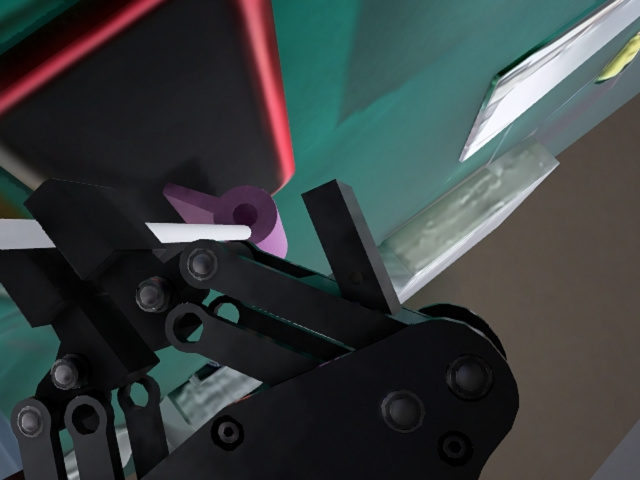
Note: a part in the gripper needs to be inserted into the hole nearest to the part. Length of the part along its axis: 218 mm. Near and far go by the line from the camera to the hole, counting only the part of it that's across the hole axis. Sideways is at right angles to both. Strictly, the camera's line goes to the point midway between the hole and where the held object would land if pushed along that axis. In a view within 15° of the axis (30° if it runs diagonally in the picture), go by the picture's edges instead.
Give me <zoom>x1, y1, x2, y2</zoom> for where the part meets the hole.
<zoom>190, 180, 290, 280</zoom>
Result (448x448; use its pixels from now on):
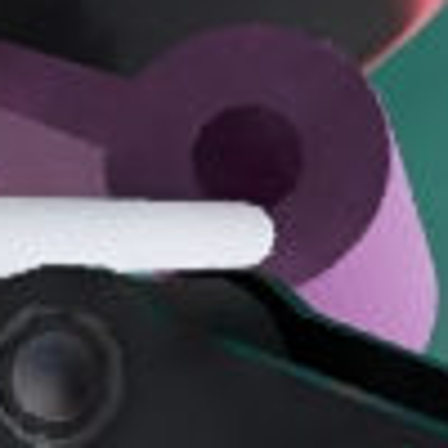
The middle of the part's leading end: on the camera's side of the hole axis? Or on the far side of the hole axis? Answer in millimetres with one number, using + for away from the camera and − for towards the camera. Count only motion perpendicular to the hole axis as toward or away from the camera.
-6.0
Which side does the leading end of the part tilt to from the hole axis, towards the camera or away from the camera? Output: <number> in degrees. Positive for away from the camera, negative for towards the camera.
10
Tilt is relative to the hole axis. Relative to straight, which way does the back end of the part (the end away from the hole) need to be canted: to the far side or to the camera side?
Far side
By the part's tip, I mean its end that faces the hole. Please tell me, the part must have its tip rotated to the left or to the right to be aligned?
To the left.
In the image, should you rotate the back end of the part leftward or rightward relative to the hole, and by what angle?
Rightward, 16°
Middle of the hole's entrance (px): [247, 158]
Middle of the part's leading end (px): [247, 235]
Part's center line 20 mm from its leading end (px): [152, 235]
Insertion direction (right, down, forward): [0.03, 0.27, 0.96]
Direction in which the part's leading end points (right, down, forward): [0.20, -0.01, 0.98]
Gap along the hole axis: 1.6 mm
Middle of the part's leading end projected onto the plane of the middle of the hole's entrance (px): [250, 241]
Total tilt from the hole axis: 19°
